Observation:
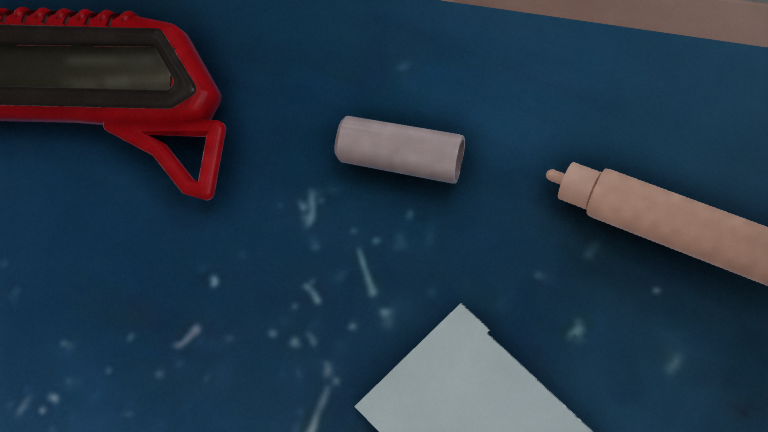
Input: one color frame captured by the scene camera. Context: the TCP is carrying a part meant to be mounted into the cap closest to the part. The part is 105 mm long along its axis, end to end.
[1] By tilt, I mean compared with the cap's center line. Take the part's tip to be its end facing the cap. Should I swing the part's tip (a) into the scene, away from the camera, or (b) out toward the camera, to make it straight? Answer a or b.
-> b
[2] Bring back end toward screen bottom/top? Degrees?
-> Toward screen top, 11°
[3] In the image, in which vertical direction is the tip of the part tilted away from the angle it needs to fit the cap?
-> Up
